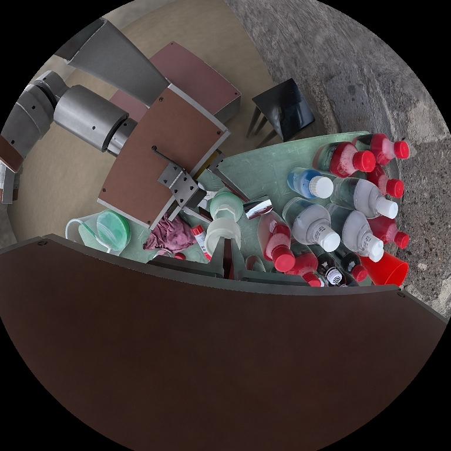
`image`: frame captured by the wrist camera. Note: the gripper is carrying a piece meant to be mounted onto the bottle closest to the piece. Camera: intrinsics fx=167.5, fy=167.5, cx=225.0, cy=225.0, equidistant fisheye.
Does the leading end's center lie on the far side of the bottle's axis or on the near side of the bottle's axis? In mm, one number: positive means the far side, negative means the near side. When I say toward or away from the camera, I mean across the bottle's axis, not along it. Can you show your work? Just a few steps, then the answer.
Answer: Leading end at [223, 232], bottle at [224, 219]
Gap along the axis ≈ 28.3 mm
Pushed straight on, it lands at [225, 223]
Its miss has a component of 3.4 px to the far side
Scale that way ≈ 0.87 px/mm
Offset = 3.4 / 0.87 = 3.9 mm
So: 3.9
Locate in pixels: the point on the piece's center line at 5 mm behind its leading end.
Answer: [223, 234]
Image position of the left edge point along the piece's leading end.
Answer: [207, 229]
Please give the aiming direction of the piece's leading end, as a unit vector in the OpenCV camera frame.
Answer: [0.04, -0.35, 0.94]
